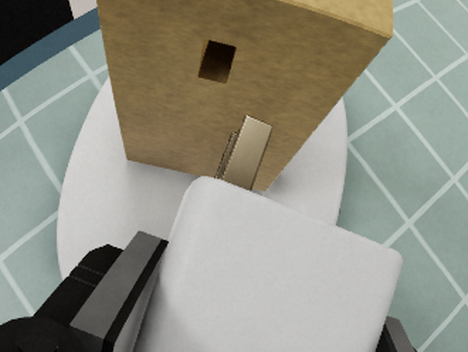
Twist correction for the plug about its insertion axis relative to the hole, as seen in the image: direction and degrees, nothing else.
counterclockwise 5°
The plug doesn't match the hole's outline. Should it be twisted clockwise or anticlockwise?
anticlockwise
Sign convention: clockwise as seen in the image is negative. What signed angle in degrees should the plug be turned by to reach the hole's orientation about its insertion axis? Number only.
5
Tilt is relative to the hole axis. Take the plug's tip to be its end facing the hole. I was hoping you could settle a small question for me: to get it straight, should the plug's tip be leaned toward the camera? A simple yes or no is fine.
No
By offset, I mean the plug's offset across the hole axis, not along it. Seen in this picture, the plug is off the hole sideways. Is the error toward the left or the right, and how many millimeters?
Toward the right, 10.9 mm
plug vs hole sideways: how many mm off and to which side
10.9 mm, right
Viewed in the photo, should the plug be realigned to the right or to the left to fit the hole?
Left
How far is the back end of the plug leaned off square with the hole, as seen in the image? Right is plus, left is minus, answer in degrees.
-8°
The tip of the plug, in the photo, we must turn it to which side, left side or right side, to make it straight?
left
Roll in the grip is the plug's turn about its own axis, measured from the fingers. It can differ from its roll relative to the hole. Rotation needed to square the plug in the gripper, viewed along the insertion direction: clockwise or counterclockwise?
Counterclockwise
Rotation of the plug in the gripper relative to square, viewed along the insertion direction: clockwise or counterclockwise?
Clockwise
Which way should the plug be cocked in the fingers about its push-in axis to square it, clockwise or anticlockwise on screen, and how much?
anticlockwise, 7°
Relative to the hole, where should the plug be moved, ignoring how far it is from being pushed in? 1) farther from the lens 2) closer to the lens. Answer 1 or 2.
2
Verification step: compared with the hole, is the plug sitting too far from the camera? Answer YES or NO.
YES
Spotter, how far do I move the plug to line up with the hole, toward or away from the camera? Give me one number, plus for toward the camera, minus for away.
+2.4 mm
